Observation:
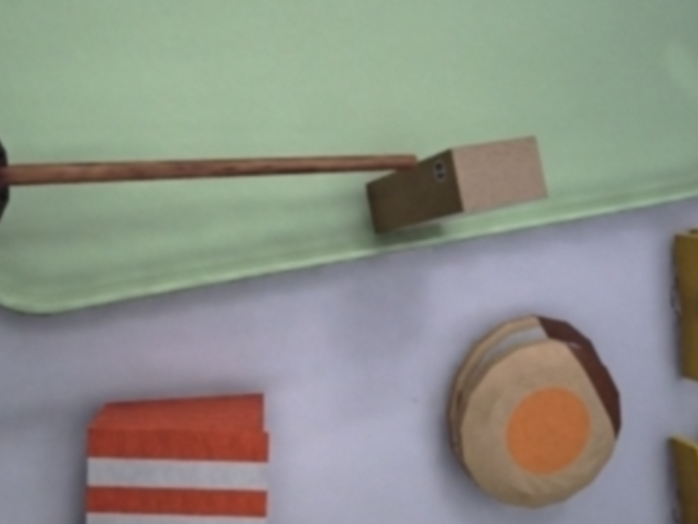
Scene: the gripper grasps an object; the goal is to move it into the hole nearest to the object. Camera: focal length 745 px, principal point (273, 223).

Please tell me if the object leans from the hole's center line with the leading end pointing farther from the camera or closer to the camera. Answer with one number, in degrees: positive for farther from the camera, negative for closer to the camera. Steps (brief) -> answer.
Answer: If it were straight, the object would be seen about 61° from end-on
It's seen about 61° from end-on
Its back end leans 61 - 61 = 0°
So: 0
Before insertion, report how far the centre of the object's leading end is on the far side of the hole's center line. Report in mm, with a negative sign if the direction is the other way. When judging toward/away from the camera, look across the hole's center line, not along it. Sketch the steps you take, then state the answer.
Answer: Leading end at (415, 161), hole at (439, 171)
Gap along the axis ≈ 13.7 mm
Pushed straight in, it lands at (451, 156)
Its miss has a component of 13.3 px closer to the camera
Scale that way ≈ 1.54 px/mm
Offset = 13.3 / 1.54 = 8.6 mm
So: -8.6
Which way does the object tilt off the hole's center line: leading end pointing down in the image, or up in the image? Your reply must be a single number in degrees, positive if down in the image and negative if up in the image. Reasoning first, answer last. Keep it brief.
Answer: Leading end at (415, 161)
50 mm back along its center line: (271, 166)
If it were straight, that would be at (272, 182)
The difference has a component of 16.0 px up in the image
At about 3.24 px/mm, that's 16.0 / 3.24 = 4.9 mm
Its back end leans asin(4.9 / 50) = 6° that way, so its leading end points down in the image
So: +6
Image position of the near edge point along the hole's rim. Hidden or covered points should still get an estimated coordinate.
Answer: (444, 170)
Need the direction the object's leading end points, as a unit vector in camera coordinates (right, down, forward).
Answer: [0.95, -0.06, 0.32]
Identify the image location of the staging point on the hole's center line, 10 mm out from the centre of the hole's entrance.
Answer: (414, 174)
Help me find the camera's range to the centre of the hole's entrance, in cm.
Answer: 26.6 cm
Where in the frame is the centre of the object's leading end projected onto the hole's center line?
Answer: (404, 176)
